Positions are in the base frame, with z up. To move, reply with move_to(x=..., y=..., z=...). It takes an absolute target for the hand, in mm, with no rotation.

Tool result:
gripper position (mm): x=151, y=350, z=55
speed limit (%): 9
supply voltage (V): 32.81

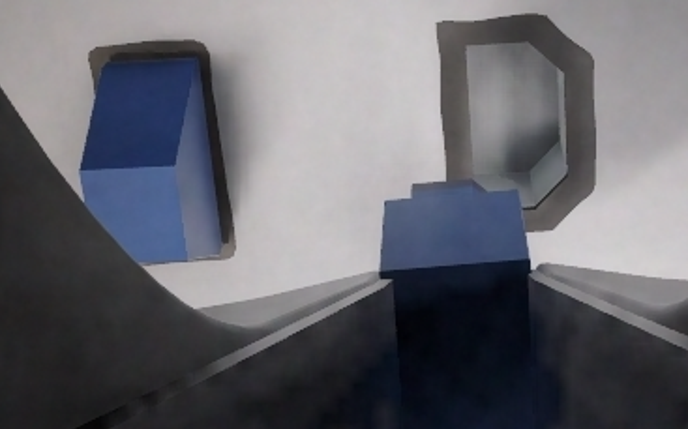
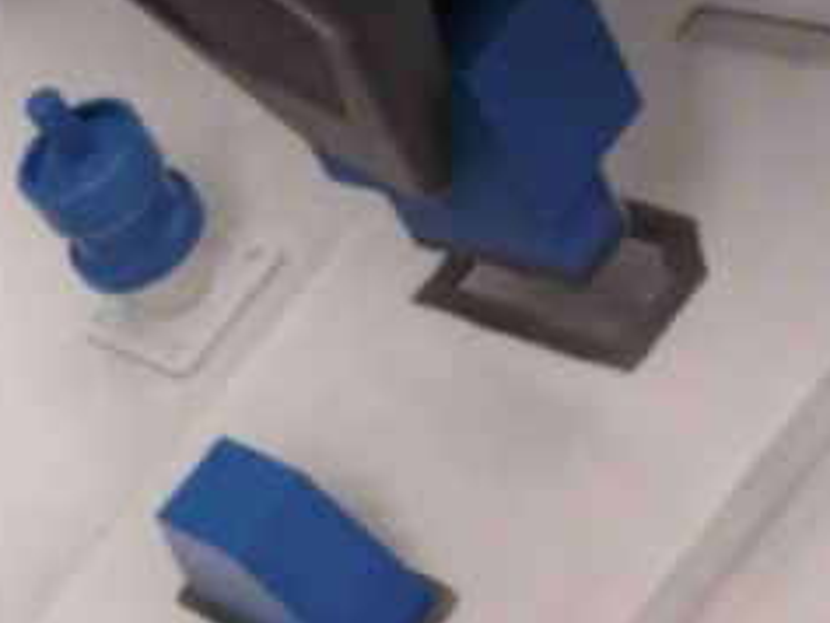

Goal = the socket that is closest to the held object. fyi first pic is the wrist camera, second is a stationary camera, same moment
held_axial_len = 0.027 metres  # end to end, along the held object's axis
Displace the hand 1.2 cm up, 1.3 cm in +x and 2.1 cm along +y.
move_to(x=164, y=371, z=67)
